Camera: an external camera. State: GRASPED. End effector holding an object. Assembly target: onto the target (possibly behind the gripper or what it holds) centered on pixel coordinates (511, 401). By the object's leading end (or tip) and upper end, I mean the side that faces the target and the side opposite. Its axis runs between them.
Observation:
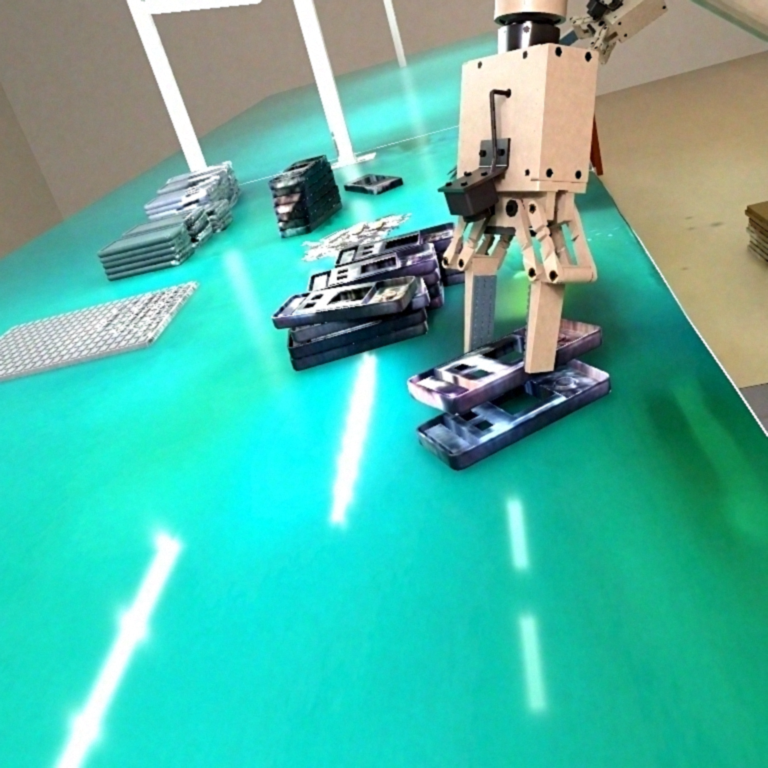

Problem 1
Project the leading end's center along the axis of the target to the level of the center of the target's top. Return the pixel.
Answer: (514, 399)
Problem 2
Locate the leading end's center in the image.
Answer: (507, 370)
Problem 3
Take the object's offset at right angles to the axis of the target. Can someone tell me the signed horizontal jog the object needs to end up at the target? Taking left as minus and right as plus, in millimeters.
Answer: -2 mm
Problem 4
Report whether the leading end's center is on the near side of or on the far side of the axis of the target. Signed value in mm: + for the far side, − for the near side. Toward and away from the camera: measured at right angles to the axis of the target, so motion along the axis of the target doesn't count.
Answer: 2
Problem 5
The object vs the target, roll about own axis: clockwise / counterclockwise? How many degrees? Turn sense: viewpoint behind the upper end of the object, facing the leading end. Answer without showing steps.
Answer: 7 deg counterclockwise
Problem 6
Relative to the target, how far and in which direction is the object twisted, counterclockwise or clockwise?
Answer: It's twisted 7° counterclockwise.
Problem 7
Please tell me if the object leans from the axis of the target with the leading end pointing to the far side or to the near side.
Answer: Near side
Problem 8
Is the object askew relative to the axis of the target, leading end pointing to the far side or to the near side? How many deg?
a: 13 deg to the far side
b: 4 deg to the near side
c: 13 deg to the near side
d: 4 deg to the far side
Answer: b
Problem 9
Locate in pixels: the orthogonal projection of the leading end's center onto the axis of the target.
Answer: (505, 371)
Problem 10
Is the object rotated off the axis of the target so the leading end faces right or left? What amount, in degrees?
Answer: 2 deg left
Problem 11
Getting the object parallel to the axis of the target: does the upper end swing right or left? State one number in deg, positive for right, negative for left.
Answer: -2
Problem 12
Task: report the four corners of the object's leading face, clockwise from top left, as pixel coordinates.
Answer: (407, 397), (550, 331), (607, 343), (455, 417)
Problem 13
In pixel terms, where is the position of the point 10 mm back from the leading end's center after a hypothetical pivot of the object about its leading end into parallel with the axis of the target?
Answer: (504, 357)
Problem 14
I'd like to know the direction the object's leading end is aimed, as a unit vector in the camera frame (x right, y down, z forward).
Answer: [0.22, 0.91, 0.36]
